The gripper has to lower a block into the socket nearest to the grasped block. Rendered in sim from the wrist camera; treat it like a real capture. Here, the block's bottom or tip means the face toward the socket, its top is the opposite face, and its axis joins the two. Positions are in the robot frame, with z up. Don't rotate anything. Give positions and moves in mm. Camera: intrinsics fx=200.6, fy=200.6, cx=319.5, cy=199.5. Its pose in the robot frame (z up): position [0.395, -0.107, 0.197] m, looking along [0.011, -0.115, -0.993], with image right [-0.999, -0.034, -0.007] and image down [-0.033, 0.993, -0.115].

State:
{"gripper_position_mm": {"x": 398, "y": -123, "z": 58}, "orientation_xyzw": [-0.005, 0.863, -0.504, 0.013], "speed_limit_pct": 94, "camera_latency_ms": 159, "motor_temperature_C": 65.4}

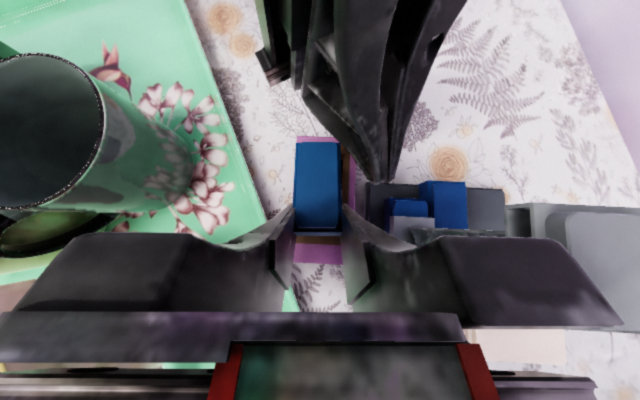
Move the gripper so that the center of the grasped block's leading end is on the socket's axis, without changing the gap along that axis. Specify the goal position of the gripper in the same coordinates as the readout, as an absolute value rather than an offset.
{"x": 395, "y": -125, "z": 58}
